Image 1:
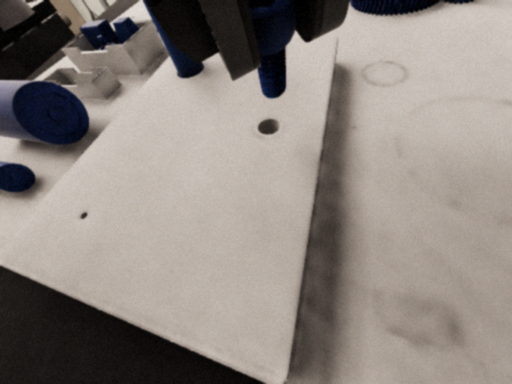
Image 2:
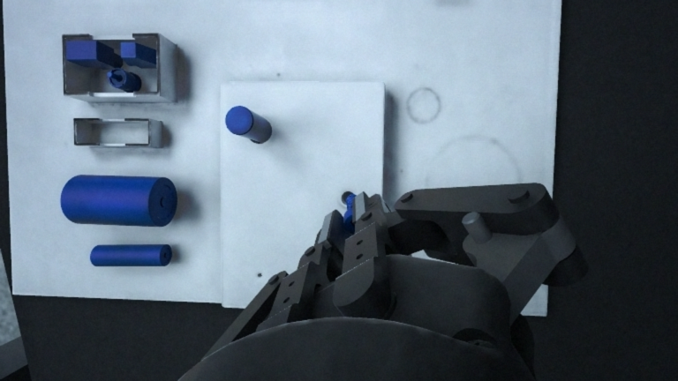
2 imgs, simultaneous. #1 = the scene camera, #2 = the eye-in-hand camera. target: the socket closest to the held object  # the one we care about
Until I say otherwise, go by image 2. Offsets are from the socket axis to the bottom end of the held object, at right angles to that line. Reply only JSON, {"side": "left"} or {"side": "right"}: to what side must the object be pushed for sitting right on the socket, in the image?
{"side": "left"}
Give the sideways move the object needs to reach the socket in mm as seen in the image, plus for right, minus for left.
-3.4 mm
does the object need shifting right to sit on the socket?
no
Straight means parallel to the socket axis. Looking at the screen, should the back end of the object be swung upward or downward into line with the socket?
upward
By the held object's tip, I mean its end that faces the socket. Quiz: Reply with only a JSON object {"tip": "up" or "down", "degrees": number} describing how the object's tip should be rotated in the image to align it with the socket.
{"tip": "down", "degrees": 22}
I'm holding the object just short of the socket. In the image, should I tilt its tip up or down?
Down
